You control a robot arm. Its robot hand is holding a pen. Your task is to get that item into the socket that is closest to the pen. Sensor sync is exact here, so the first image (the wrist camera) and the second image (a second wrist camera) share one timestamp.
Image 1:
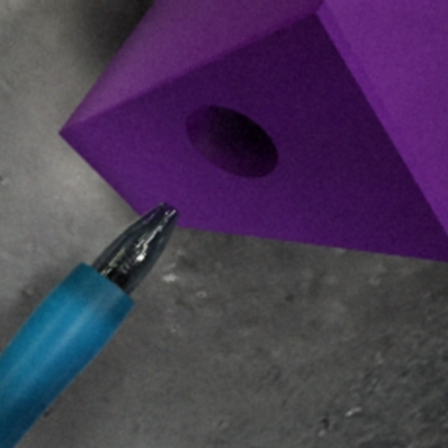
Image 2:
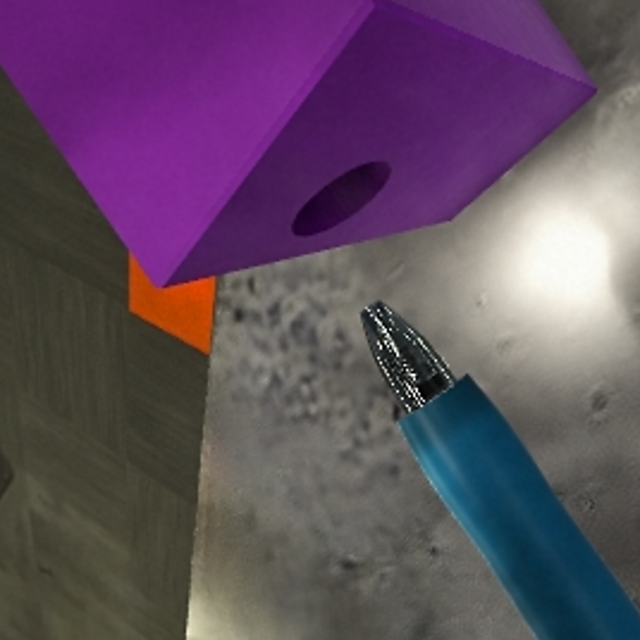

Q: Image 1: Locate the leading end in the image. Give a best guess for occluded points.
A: (170, 209)
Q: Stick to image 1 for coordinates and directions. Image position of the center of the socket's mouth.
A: (228, 144)
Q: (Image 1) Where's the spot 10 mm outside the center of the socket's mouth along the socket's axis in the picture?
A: (175, 206)
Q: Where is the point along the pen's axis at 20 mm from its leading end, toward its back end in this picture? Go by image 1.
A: (70, 326)
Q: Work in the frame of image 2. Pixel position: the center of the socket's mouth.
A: (342, 200)
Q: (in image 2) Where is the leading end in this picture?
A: (370, 307)
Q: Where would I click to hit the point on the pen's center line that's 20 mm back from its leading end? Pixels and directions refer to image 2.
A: (471, 454)
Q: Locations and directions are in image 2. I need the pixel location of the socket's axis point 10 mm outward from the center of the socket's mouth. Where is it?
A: (391, 272)
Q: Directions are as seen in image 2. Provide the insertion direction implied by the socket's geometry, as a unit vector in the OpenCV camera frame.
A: [-0.56, -0.83, -0.02]
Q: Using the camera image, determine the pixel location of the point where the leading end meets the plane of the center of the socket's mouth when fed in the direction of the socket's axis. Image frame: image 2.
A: (308, 216)
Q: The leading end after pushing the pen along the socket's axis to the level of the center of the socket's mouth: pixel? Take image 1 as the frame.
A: (242, 126)
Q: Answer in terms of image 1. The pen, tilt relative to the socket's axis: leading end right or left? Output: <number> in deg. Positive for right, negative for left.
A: -1
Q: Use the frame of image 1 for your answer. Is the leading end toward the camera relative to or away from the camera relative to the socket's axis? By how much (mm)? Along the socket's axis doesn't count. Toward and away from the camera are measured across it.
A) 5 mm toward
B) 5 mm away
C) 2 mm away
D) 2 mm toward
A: A
